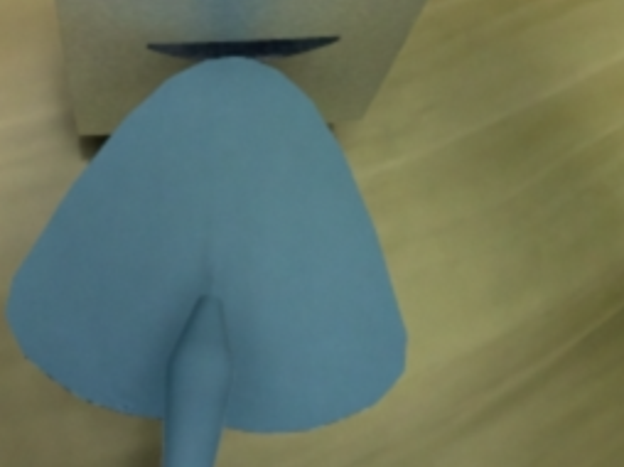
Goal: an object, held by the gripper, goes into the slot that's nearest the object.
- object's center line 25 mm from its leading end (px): (232, 141)
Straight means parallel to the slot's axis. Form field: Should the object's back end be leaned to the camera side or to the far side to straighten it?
The back end should be leaned 13° to the far side.
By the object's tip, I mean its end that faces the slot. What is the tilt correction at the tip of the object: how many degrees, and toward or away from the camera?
13° toward the camera
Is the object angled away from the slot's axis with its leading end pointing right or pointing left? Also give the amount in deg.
11 degrees right
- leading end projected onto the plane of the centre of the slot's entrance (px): (242, 52)
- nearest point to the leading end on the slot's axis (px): (244, 59)
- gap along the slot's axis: 2.0 mm
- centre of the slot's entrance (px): (243, 52)
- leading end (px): (243, 59)
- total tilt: 17 degrees
